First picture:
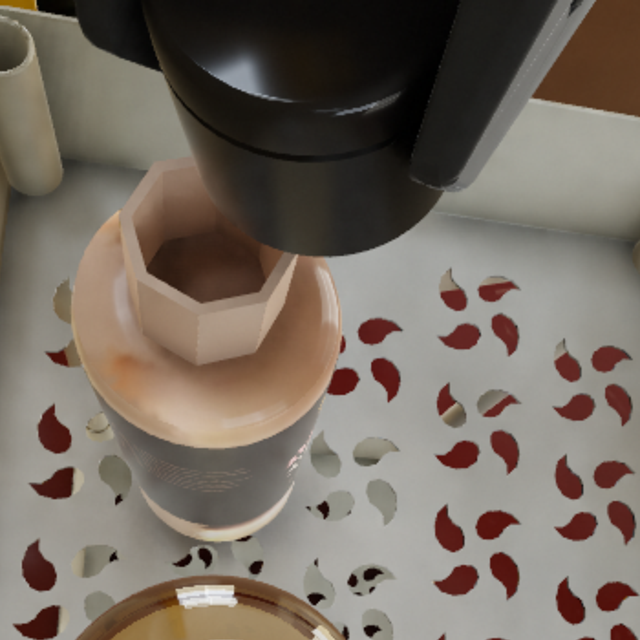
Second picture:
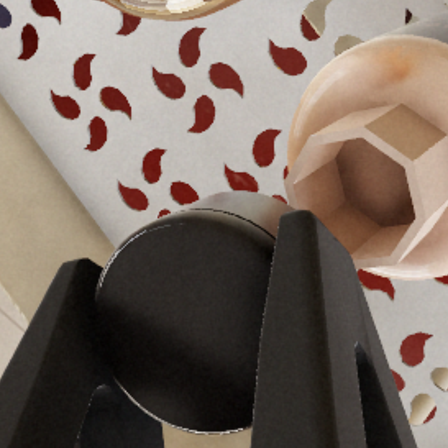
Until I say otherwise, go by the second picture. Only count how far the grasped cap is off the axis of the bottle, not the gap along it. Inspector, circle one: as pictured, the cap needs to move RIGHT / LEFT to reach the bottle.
Right
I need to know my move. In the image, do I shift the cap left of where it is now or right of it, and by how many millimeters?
Right of it, 7 mm
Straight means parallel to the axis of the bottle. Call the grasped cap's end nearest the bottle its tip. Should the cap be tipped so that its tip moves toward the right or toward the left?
Its tip should move toward the right.
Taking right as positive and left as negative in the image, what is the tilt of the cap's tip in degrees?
-8°
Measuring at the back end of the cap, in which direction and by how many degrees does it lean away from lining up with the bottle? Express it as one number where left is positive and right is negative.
-8°
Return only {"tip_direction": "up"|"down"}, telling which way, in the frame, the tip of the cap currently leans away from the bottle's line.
{"tip_direction": "down"}
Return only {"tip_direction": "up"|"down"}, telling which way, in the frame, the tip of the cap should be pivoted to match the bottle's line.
{"tip_direction": "up"}
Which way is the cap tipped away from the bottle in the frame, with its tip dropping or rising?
dropping
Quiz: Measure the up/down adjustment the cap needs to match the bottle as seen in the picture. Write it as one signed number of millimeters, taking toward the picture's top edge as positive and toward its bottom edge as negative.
+7 mm
